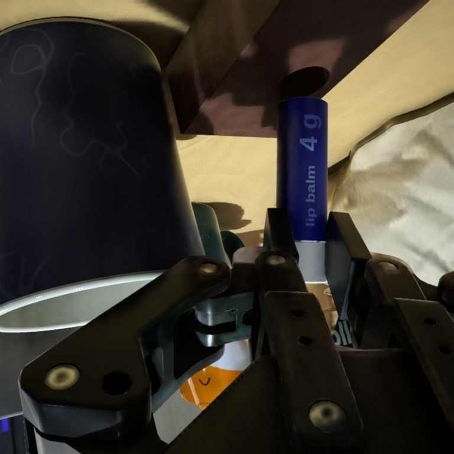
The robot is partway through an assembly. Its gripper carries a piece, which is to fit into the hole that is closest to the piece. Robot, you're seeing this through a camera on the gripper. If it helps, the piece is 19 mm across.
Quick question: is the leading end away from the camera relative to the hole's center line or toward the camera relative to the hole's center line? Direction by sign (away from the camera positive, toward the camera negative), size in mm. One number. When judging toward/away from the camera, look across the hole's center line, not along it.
6.0
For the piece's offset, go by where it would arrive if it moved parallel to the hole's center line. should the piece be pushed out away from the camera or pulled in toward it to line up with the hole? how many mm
pulled in toward the camera, 6.0 mm
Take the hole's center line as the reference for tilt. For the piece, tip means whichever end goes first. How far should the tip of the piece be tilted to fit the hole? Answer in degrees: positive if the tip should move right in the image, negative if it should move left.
-17°
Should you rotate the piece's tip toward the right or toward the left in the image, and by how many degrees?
Toward the left, 17°
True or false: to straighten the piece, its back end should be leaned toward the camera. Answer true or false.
true
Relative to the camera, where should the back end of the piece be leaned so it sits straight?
Toward the camera
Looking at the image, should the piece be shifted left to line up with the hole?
No
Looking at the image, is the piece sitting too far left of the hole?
Yes
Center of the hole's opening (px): (302, 83)
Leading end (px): (302, 104)
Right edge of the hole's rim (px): (329, 73)
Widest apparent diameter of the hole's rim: 56 px
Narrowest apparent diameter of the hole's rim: 27 px
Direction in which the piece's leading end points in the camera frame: [0.02, -1.00, 0.07]
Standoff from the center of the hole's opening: 5.0 mm
